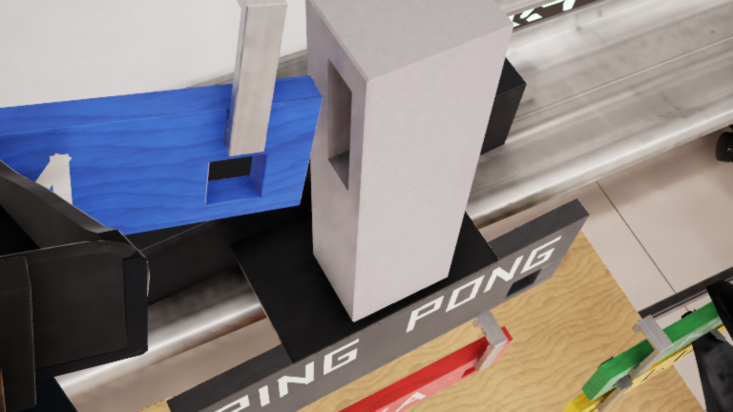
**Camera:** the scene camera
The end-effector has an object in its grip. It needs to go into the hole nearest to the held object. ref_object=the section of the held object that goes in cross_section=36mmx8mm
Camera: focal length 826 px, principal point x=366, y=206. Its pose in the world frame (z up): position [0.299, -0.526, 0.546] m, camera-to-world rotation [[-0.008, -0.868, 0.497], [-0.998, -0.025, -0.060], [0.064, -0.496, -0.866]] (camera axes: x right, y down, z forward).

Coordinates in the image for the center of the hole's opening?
x=338, y=128
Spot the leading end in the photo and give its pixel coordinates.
x=305, y=143
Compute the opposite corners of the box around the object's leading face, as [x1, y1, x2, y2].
[289, 74, 323, 205]
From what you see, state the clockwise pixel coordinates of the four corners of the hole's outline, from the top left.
x=327, y=56, x=352, y=92, x=348, y=191, x=327, y=159
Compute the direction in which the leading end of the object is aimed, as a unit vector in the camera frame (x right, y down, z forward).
[0.90, -0.16, 0.40]
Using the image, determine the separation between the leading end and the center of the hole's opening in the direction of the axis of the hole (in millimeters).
9
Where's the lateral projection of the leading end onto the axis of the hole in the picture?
x=304, y=142
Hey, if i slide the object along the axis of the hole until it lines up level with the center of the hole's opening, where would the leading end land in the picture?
x=339, y=129
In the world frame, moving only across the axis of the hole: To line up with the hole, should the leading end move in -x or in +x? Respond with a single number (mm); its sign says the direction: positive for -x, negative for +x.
0
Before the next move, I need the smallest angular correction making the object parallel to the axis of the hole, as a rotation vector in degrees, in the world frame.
[-11, -6, 8]
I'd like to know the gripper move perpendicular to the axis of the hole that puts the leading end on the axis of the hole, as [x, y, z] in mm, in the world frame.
[0.2, 0.1, 0.1]
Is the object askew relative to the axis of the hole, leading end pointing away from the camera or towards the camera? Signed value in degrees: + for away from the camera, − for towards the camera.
6
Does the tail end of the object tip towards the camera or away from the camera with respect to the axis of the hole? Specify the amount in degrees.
6° towards
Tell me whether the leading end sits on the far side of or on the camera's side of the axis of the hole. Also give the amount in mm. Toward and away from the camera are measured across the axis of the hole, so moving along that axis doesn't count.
0 mm
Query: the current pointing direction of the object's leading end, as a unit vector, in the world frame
[0.33, -0.92, -0.21]
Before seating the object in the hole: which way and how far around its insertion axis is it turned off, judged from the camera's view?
counterclockwise 5°
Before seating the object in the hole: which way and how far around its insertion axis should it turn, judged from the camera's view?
clockwise 5°
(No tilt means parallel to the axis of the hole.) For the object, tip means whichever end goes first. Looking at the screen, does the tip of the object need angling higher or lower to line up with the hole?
Higher
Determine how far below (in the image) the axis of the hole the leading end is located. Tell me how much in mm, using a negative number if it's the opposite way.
0
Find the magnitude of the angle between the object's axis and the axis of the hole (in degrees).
15
